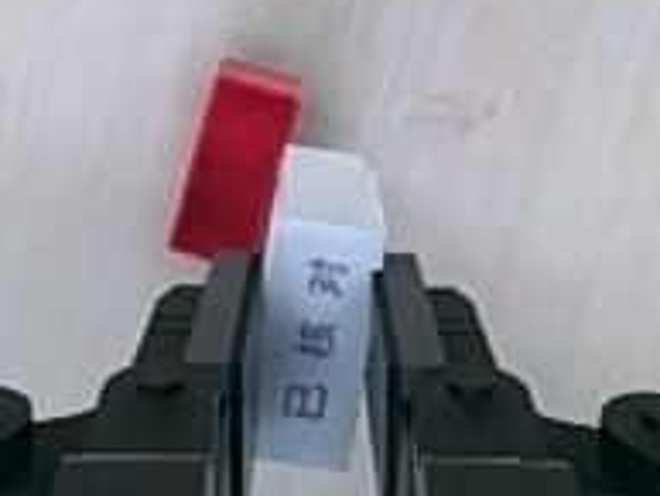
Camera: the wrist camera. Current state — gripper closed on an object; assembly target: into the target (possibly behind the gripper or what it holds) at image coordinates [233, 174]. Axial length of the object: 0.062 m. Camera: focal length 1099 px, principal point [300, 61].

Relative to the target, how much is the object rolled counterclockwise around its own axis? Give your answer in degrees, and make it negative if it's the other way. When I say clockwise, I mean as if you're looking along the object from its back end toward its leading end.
+7
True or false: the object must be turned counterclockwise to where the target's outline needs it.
False
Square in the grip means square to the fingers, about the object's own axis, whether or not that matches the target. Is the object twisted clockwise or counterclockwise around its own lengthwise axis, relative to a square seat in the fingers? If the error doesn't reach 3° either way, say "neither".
Clockwise
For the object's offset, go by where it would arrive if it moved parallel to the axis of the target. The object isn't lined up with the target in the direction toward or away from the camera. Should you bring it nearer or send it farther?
Nearer
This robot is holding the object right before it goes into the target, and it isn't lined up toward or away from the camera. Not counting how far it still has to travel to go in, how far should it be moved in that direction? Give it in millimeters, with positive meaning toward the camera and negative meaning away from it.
+9.4 mm
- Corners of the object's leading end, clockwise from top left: [285, 143], [363, 156], [334, 333], [257, 320]
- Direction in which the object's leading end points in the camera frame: [0.00, -0.07, 1.00]
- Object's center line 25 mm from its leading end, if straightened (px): [312, 287]
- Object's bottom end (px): [310, 239]
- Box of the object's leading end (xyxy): [257, 143, 363, 333]
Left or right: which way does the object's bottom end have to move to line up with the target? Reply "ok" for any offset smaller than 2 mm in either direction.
Left
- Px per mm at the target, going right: 5.1
